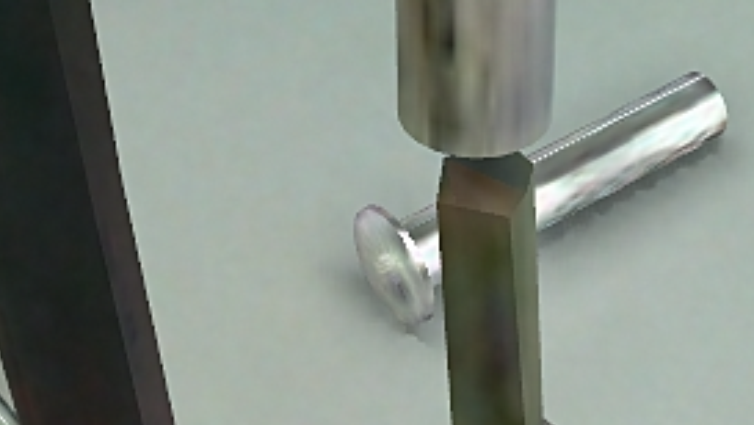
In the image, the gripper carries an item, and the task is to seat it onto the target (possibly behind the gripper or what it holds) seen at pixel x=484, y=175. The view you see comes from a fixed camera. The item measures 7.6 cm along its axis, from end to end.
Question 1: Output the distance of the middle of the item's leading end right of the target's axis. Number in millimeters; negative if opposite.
-0.2
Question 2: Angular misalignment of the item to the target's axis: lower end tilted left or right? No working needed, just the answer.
left
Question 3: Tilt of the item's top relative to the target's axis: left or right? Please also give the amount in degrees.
5.3° right
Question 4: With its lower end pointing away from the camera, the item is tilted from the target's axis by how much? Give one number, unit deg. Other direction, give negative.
-7.3
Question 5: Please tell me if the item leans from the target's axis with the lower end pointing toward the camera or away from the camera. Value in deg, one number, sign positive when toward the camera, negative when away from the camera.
7.3
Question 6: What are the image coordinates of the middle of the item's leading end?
(475, 111)
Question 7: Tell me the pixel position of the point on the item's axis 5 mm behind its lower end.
(476, 57)
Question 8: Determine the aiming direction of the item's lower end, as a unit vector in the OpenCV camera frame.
[-0.03, 0.70, 0.72]
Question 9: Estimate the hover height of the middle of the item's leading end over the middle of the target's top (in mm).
7.4
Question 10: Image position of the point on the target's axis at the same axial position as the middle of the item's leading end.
(477, 106)
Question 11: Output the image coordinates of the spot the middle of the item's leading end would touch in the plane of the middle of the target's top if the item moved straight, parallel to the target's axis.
(482, 179)
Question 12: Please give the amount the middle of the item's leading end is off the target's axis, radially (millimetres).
0.6
